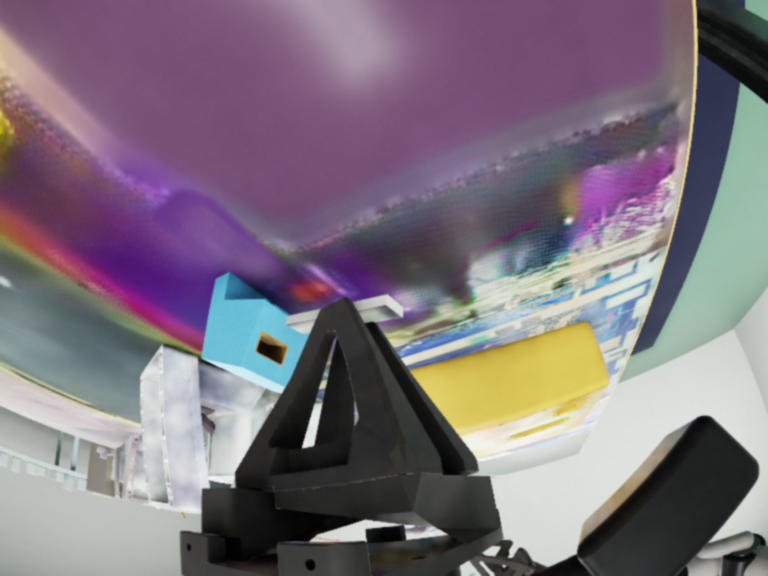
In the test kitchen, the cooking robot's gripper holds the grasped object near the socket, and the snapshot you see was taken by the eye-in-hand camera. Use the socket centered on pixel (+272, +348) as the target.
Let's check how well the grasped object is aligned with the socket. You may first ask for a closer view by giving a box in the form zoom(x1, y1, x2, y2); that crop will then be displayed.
zoom(230, 250, 390, 410)
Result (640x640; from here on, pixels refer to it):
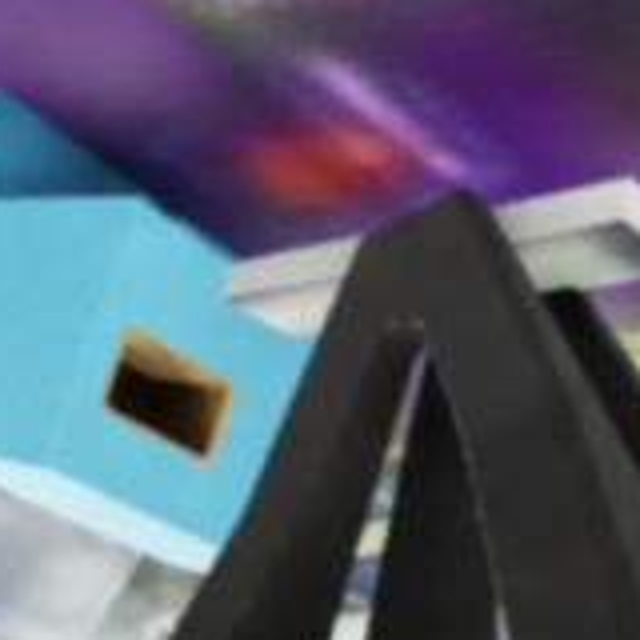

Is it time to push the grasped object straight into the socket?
Not yet. Swing the grasped object's rear end 9° down in the image and 2° farther from the camera, pivoting on its leading end. Roll it 3° clockwise, as seen from its rear end. Move the grasped object 12 mm down in the image. Then guide it straight in.
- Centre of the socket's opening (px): (168,395)
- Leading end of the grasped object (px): (262,301)
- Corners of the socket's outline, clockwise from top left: (131,328), (228,386), (204,458), (104,405)
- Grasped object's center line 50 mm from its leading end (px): (618,234)
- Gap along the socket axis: 13 mm
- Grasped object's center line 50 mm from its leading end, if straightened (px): (629,316)
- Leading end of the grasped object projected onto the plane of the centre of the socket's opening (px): (186,297)
